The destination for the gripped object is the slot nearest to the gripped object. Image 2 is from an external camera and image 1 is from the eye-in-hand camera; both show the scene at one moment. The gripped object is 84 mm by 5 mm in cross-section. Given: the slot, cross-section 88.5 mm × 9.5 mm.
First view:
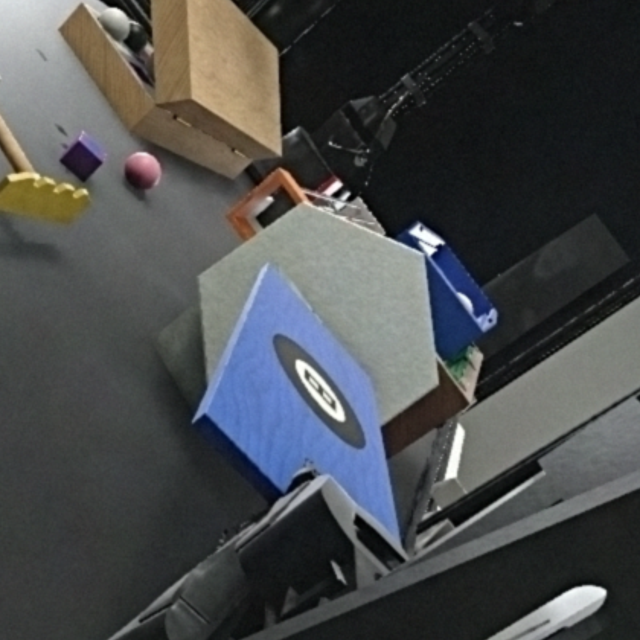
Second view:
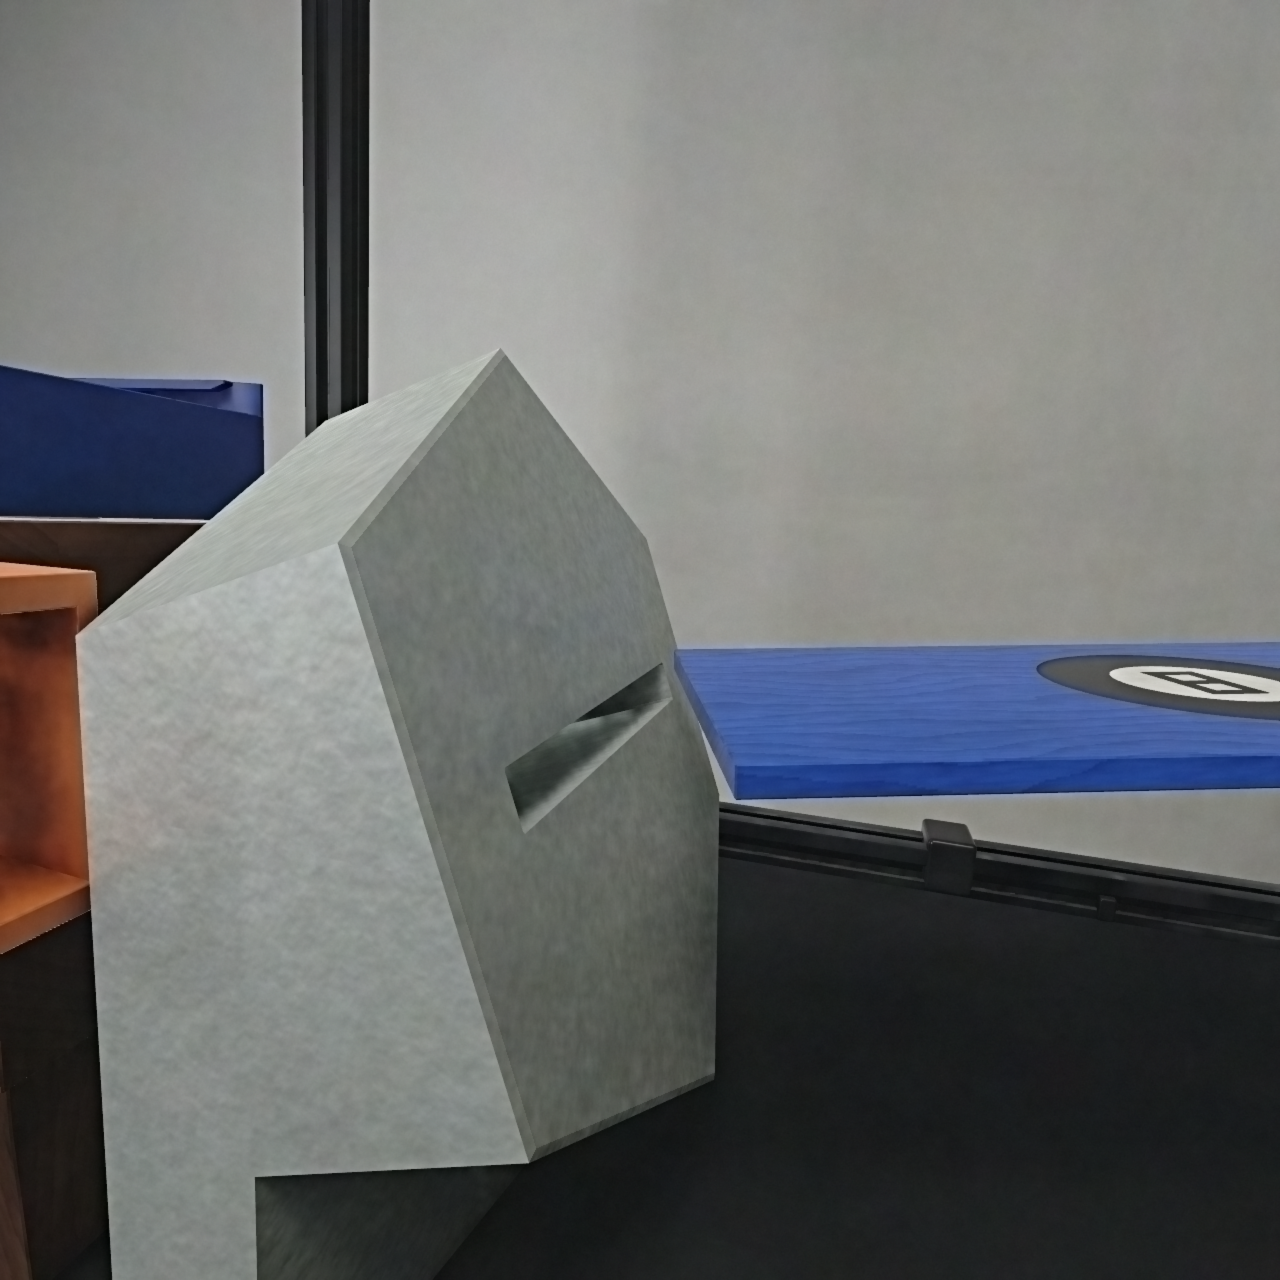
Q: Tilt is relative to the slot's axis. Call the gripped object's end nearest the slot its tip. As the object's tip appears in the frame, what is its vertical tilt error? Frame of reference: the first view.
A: Tip tilted up
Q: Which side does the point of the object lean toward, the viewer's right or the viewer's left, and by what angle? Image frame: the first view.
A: The viewer's right, 2°
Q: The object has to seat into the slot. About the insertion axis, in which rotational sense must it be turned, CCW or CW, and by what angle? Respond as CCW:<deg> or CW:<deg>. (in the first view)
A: CW:4
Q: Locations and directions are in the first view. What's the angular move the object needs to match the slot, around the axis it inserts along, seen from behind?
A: 4 degrees clockwise
